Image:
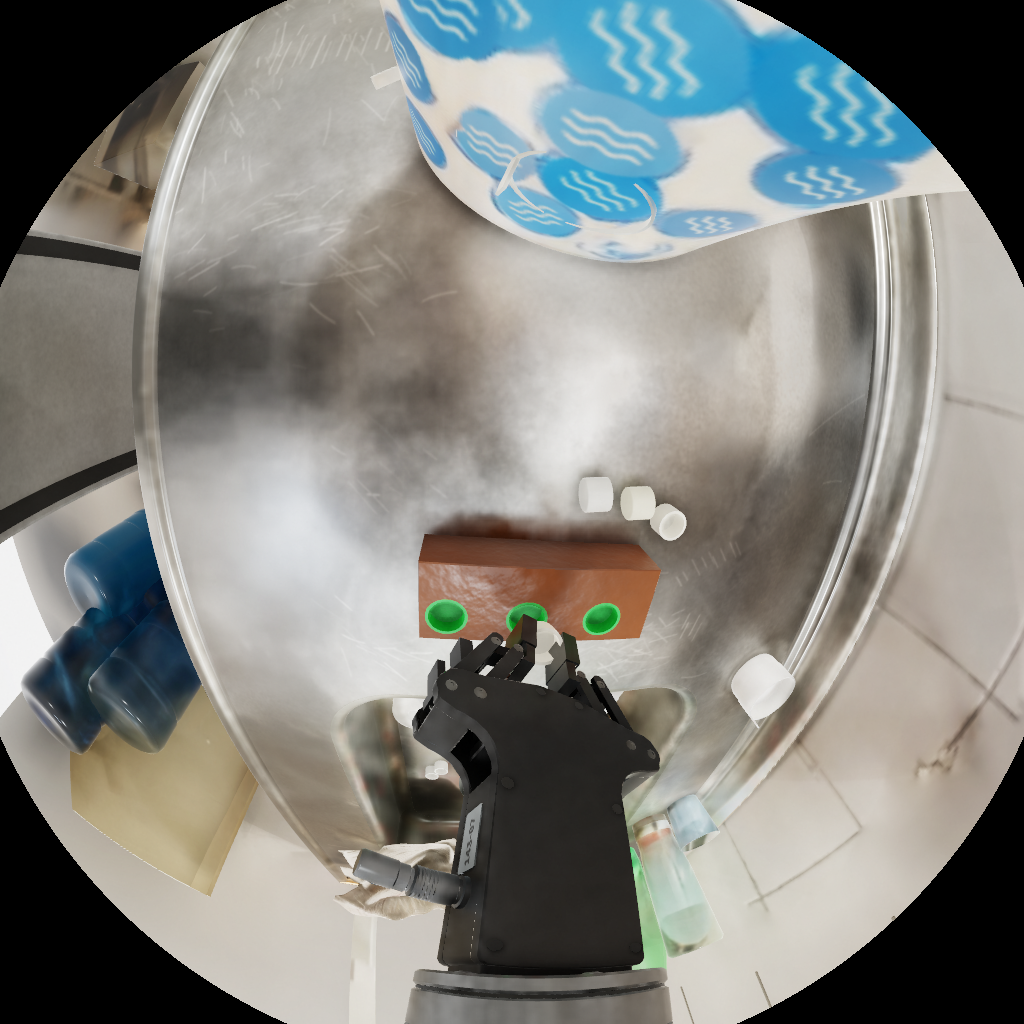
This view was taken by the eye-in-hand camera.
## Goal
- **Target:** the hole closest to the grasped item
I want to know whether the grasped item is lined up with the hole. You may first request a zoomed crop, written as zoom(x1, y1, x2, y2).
zoom(460, 580, 570, 690)
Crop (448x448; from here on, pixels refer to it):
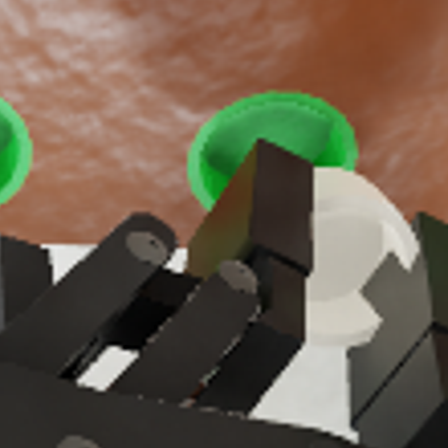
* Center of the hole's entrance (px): (272, 162)
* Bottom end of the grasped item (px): (318, 237)
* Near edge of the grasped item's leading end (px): (297, 168)
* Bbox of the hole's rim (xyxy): [198, 102, 345, 219]
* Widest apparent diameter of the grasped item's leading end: 152 px
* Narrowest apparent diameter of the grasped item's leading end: 140 px
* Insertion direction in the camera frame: [-0.11, -0.35, 0.93]
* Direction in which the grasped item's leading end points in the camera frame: [-0.12, 0.03, 0.99]
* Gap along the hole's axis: 17 mm
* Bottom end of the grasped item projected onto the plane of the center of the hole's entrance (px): (295, 155)
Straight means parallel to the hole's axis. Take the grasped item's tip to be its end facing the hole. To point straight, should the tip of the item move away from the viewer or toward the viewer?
toward
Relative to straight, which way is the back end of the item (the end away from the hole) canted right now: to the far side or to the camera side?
Camera side
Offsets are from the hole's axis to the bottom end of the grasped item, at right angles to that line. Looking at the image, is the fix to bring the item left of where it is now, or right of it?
The fix is to bring it left.
